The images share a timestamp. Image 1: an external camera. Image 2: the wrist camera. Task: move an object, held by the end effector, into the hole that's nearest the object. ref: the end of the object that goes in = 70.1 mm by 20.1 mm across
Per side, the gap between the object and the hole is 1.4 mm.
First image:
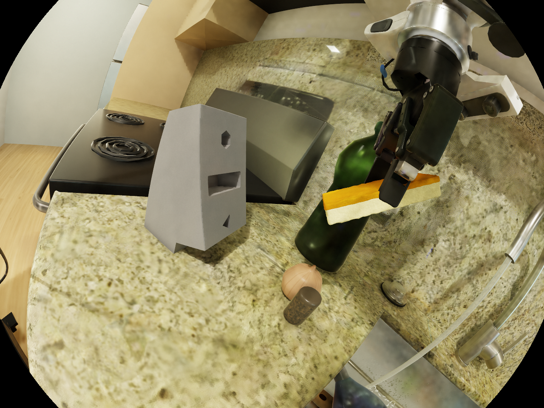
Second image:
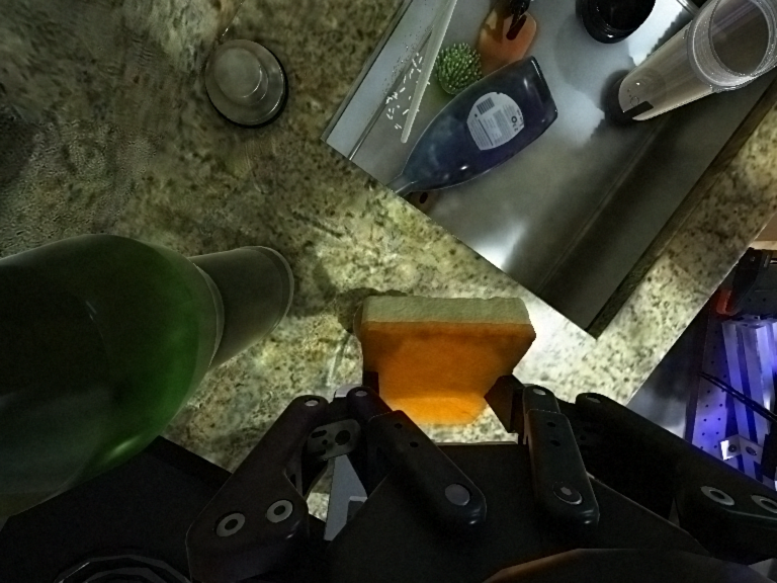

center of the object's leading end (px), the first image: [324, 207]
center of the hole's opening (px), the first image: [226, 182]
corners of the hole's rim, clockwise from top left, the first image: [207, 176], [240, 170], [240, 187], [208, 197]
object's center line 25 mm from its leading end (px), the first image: [347, 201]
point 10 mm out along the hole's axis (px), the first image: [233, 182]
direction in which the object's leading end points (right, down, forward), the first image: [-0.93, 0.23, 0.27]
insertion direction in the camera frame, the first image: [-0.94, -0.10, 0.33]
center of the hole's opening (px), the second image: [389, 512]
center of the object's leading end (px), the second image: [421, 409]
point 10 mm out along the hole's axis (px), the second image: [391, 507]
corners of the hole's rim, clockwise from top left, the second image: [348, 495], [429, 500], [432, 531], [345, 527]
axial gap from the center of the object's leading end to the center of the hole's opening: 118.8 mm
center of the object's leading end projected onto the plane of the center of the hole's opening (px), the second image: [395, 491]
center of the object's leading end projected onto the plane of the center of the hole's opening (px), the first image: [224, 196]
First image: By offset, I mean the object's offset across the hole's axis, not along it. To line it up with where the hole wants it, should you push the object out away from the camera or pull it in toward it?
Push out
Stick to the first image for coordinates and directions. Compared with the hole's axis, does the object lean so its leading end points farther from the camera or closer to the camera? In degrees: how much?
4 degrees closer
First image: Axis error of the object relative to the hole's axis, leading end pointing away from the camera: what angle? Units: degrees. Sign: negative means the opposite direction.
-4
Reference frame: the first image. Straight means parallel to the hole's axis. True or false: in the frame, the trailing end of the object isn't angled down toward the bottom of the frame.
True
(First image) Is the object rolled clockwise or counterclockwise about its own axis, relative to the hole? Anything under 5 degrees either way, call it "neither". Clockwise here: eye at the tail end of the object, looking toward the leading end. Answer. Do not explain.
neither
